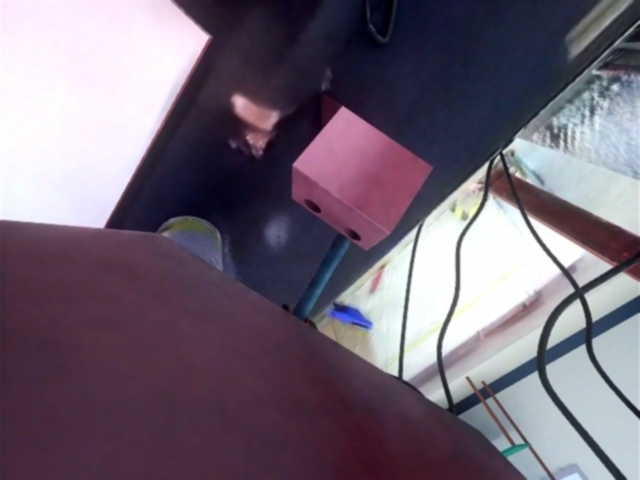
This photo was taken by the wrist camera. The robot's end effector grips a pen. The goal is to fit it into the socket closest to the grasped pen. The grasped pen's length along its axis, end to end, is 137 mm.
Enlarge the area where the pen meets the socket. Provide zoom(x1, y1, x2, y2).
zoom(290, 210, 390, 310)
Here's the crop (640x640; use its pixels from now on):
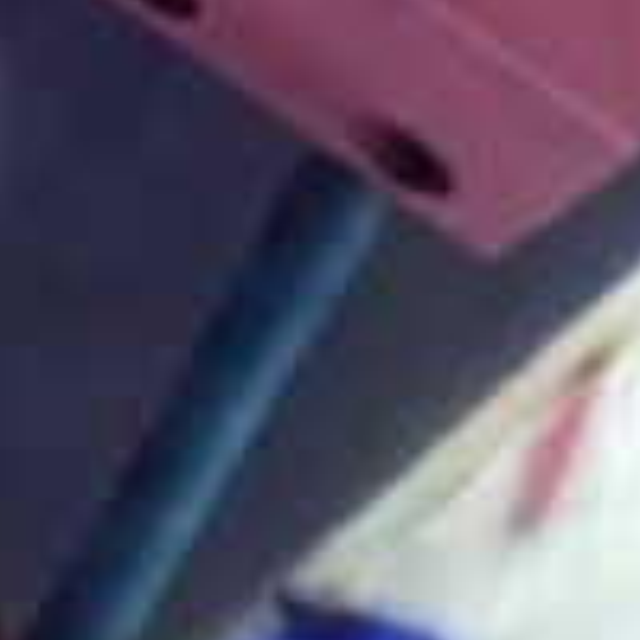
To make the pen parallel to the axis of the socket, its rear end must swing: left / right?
Left
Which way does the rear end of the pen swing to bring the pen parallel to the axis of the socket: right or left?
Left
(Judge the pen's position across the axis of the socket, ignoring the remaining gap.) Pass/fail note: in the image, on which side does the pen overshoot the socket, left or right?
Left
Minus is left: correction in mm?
3 mm
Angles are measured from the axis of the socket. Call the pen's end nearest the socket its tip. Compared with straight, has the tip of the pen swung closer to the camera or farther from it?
farther
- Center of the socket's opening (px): (396,154)
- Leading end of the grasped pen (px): (348,176)
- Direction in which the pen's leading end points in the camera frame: [0.50, -0.79, 0.35]
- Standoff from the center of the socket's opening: 5 mm
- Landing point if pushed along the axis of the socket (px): (374,139)
